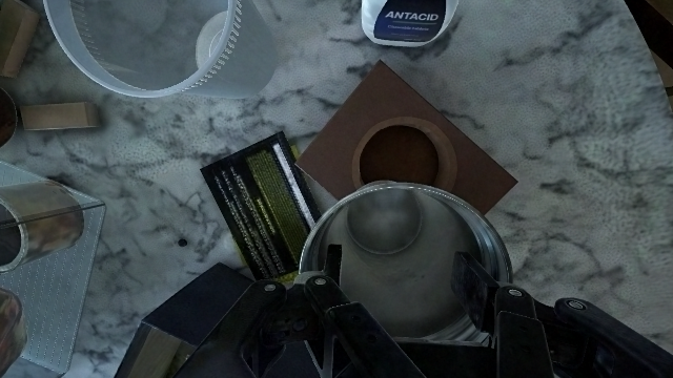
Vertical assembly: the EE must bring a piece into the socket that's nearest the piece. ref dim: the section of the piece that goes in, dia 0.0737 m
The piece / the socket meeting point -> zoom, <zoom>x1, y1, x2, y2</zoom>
<zoom>270, 118, 530, 378</zoom>
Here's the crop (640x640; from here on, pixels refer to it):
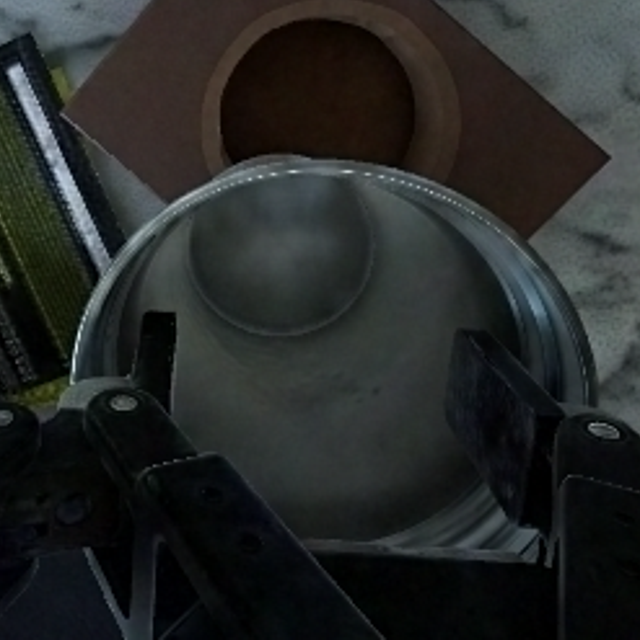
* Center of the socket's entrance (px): (328, 126)
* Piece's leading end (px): (280, 244)
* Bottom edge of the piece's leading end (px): (277, 330)
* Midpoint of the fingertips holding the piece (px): (306, 350)
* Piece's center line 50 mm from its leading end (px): (293, 291)
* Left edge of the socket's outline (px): (215, 125)
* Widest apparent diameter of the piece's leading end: 184 px
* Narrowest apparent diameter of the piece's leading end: 175 px
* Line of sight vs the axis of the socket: 9.2°
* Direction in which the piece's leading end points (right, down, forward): [0.08, -0.18, 0.98]
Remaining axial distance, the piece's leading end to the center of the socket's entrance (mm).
Can't tell exactly from nearly end-on: about 0 to 13 mm. A look from the side would help.
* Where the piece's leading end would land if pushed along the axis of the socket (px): (280, 243)
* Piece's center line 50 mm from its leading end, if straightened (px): (291, 290)
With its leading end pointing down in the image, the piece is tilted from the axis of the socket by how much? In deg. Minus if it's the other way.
-0.4
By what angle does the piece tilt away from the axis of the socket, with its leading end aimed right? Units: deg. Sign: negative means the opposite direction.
-0.6
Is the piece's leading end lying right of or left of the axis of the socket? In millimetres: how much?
Left, 15.0 mm
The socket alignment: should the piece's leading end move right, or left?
Right
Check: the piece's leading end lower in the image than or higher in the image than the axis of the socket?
Lower
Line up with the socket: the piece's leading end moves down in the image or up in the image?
Up
